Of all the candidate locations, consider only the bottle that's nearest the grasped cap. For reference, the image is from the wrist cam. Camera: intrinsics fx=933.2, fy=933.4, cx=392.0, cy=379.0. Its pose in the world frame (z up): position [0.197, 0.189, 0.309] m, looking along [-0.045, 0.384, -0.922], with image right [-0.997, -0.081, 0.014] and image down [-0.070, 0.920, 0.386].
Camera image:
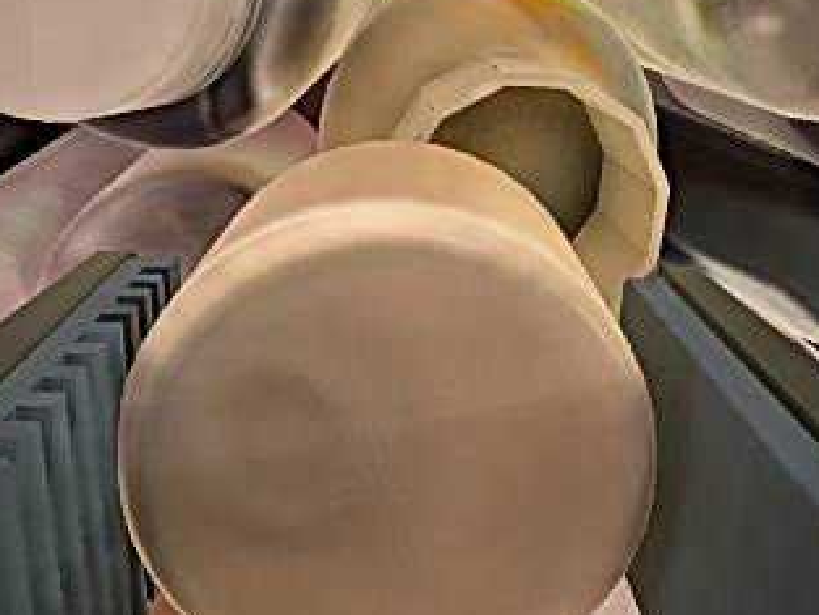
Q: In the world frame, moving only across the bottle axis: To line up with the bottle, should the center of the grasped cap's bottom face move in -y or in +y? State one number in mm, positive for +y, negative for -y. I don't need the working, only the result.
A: -8.8
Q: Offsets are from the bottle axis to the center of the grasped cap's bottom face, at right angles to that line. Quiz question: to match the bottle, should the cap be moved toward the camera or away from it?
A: Toward it
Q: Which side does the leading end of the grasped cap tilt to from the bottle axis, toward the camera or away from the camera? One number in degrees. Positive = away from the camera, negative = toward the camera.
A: 1
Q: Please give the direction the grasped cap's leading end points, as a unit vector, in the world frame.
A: [-0.02, 0.02, -1.00]
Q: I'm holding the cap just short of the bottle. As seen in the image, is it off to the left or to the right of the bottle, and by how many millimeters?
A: To the left, 17.8 mm
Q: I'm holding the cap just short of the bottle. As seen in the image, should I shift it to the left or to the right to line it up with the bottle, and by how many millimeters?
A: To the right, 17.8 mm
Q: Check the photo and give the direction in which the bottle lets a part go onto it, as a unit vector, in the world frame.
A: [0.00, 0.00, -1.00]
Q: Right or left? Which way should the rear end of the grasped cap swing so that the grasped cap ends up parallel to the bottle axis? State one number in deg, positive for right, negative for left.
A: 1
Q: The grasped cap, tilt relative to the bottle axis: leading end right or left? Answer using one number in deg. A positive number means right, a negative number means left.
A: 1
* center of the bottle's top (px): (527, 219)
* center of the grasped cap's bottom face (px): (394, 339)
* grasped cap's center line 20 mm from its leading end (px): (393, 418)
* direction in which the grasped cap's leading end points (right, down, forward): [0.00, -0.37, 0.93]
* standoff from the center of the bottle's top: 20.9 mm
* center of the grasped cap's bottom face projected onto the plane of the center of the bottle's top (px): (391, 280)
